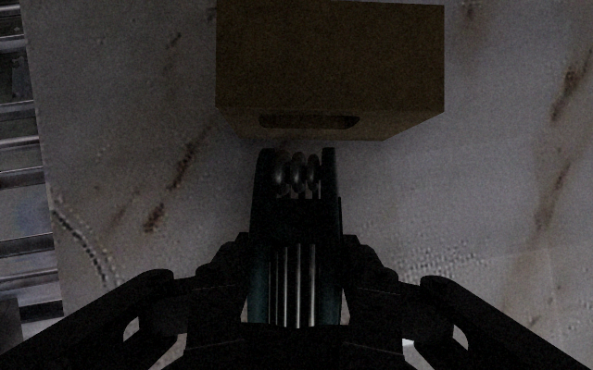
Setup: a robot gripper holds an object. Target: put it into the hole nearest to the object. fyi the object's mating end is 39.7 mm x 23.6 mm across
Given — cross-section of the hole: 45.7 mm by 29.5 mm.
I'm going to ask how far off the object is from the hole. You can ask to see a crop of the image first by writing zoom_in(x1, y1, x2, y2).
zoom_in(160, 40, 440, 320)
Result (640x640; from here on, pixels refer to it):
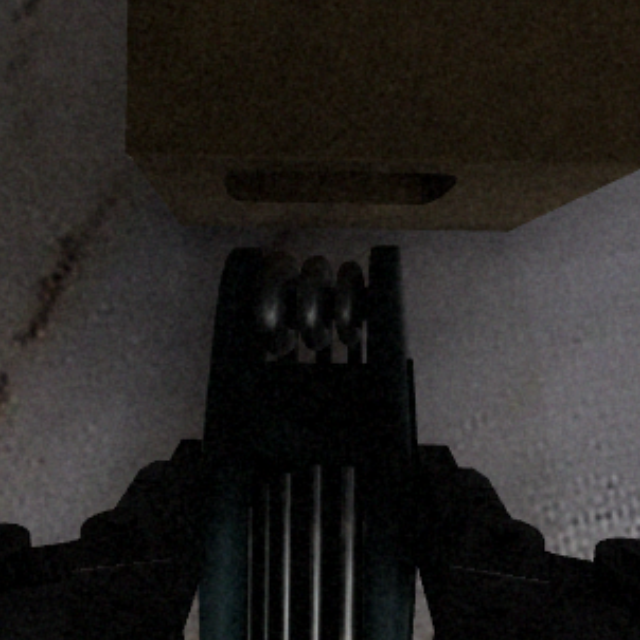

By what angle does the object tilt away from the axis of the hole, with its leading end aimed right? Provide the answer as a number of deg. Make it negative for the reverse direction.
1

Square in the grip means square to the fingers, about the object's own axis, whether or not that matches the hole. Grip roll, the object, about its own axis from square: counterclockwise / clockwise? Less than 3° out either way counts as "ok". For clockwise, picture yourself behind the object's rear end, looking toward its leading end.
Counterclockwise

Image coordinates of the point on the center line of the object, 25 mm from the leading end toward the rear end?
[313, 369]

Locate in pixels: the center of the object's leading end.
[315, 247]

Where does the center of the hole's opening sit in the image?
[337, 189]

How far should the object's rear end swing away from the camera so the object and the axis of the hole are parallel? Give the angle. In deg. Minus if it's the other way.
1

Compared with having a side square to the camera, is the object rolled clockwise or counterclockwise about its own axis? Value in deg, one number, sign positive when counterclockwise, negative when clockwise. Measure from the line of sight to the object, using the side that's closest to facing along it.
12

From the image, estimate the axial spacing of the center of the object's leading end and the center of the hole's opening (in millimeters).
12

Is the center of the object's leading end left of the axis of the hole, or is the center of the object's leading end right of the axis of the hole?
Left

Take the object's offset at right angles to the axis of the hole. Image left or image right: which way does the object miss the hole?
Image left

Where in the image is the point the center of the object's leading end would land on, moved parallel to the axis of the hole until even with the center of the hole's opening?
[315, 189]

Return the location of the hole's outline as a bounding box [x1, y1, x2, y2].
[219, 168, 467, 205]

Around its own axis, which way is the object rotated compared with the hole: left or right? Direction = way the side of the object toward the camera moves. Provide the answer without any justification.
Left

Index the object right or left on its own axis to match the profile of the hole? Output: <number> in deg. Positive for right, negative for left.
16
